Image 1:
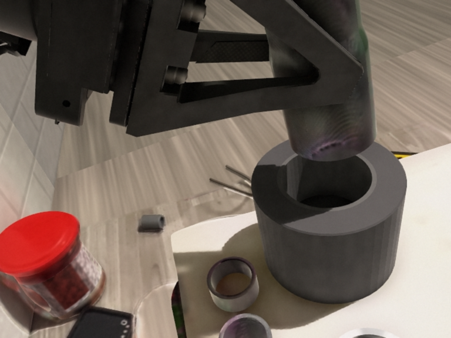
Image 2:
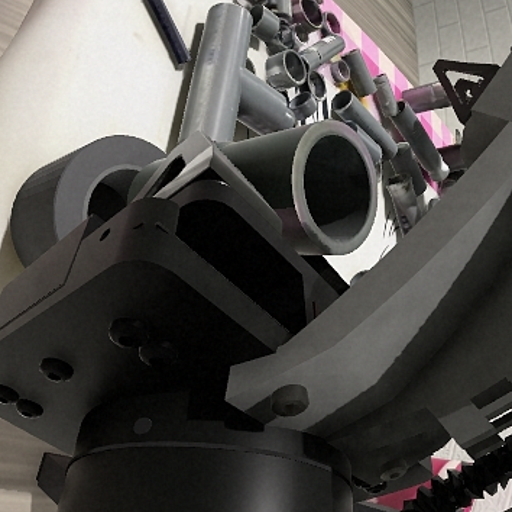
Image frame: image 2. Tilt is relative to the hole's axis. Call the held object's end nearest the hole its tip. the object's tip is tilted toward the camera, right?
no
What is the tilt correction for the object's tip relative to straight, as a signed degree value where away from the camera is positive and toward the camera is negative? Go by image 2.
-7°
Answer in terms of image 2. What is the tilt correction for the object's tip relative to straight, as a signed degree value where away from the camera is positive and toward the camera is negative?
-7°
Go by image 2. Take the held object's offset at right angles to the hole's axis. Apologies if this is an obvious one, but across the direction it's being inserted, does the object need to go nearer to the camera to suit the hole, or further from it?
nearer
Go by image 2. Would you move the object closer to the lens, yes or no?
Yes
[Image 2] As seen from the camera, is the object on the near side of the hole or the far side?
far
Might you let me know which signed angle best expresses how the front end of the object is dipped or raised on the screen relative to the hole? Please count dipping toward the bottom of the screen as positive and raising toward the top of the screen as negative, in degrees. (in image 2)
-2°
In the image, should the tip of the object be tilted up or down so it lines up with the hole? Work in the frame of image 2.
down
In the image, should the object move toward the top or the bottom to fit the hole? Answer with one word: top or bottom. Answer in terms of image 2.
bottom
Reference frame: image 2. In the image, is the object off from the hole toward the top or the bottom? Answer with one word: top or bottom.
top
